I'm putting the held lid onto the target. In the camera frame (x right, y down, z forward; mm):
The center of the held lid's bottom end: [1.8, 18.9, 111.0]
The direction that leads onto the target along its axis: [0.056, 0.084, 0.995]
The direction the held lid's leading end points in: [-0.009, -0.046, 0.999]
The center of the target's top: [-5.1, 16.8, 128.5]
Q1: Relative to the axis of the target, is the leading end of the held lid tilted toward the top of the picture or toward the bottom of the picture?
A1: up
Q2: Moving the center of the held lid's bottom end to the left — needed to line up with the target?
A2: yes
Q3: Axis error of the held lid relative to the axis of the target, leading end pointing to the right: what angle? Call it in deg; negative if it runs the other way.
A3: -4
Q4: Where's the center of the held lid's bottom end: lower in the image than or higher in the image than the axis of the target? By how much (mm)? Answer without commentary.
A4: lower, 3.6 mm
